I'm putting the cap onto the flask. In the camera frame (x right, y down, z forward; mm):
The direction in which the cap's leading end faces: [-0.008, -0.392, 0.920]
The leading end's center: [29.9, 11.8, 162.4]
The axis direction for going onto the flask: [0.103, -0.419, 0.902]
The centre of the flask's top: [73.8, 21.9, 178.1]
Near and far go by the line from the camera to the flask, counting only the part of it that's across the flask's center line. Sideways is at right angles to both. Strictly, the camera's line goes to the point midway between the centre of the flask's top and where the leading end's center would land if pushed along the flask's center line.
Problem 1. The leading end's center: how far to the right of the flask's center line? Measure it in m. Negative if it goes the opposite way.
-0.033
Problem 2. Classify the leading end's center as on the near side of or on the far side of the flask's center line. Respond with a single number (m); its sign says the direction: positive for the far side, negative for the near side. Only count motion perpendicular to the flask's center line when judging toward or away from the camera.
-0.031
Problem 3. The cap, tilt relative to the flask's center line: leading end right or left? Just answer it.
left
